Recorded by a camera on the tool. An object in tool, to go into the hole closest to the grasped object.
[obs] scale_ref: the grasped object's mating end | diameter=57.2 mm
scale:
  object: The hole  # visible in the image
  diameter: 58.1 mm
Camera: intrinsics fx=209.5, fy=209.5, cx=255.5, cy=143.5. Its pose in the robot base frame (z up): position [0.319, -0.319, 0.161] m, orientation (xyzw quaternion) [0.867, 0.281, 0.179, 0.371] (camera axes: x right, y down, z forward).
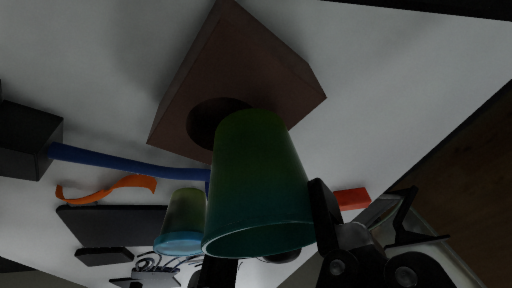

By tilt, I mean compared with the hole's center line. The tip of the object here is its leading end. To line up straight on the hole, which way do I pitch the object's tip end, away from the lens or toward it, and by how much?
Away from the lens, 4°
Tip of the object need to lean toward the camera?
No
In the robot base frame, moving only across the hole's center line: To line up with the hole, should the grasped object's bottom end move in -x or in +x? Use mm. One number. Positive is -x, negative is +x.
13.7
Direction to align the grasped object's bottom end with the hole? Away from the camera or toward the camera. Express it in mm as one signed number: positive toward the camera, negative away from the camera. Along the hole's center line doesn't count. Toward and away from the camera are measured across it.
-2.7
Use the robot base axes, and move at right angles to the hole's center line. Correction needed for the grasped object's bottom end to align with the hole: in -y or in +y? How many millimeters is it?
-y, 13.9 mm
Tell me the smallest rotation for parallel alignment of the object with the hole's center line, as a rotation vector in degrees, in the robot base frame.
[-2, -3, 0]
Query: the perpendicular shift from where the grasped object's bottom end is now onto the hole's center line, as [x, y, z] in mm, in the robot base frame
[-13.7, -13.9, 0.0]
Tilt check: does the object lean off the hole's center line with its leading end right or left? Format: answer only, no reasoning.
Left
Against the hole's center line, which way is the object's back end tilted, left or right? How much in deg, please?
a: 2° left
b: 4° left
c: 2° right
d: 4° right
c
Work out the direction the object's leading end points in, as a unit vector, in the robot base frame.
[-0.06, 0.03, -1.00]
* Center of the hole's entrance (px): [224, 128]
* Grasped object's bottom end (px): [250, 133]
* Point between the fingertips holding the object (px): [268, 201]
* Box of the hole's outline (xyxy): [185, 97, 261, 152]
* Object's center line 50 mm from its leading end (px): [260, 195]
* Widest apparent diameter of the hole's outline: 76 px
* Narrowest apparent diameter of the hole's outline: 55 px
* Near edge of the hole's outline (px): [221, 97]
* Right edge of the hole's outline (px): [262, 126]
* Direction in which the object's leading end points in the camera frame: [-0.13, -0.78, 0.61]
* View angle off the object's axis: 49°
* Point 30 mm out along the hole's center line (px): [225, 159]
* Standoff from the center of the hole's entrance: 9.2 mm
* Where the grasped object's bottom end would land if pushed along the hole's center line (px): [249, 124]
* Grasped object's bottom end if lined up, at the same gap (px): [224, 137]
